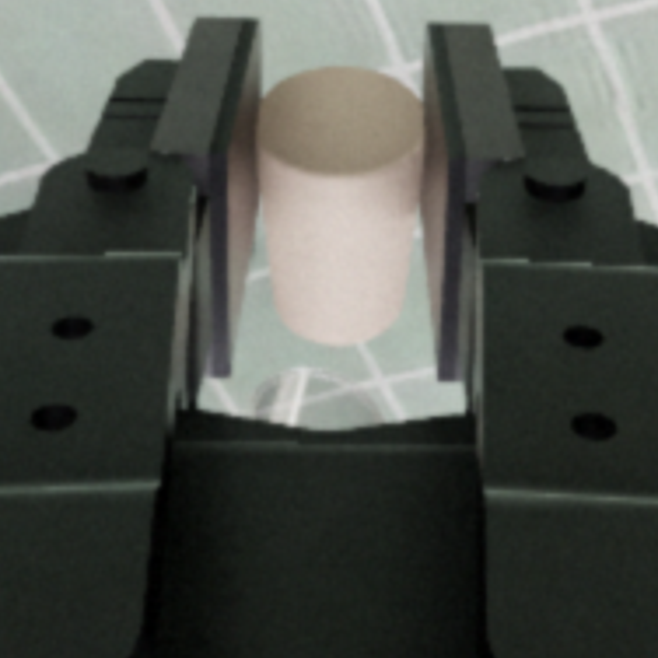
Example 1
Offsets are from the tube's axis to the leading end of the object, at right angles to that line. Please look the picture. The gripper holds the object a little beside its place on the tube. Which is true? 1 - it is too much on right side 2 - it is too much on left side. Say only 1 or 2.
2
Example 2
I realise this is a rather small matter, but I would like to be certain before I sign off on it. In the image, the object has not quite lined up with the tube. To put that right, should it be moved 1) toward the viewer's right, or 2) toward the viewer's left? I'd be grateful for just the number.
1
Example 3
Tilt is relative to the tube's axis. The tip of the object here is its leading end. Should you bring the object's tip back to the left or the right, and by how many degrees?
The left, 12°
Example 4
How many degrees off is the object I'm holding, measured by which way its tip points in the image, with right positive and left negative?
12°
